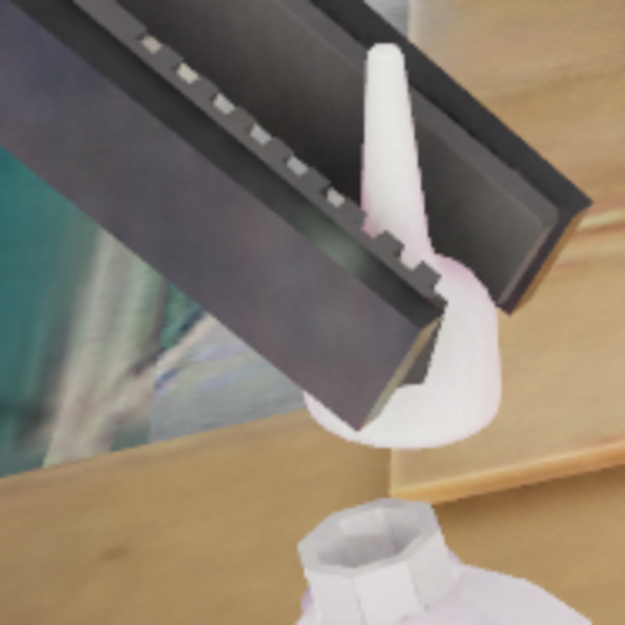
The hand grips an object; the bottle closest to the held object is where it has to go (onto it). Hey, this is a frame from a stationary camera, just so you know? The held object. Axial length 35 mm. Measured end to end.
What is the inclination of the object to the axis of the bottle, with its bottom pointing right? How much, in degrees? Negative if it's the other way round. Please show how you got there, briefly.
Bottom at [403, 404]
30 mm back along its center line: [391, 99]
If it were straight, that would be at [315, 86]
The difference has a component of 69.1 px right
At about 12.3 px/mm, that's 69.1 / 12.3 = 5.6 mm
Its tail end leans asin(5.6 / 30) = 11° that way, so its bottom points left
Answer: -11
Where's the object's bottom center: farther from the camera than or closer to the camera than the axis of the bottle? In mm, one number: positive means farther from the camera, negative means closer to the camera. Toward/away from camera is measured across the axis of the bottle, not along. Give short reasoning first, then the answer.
Bottom at [403, 404], bottle at [368, 536]
Gap along the axis ≈ 8.7 mm
Pushed straight on, it lands at [428, 491]
Its miss has a component of 26.1 px farther from the camera
Scale that way ≈ 5.43 px/mm
Offset = 26.1 / 5.43 = 4.8 mm
Answer: 4.8
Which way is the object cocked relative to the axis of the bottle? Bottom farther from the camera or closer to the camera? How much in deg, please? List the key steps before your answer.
If it were straight, the object would be seen about 64° from end-on
It's seen about 55° from end-on
Its tail end leans 64 - 55 = 9° closer to the camera, so its bottom points farther from the camera
Answer: farther, 9 deg
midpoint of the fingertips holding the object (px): [468, 306]
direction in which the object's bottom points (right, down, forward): [0.03, 0.83, 0.56]
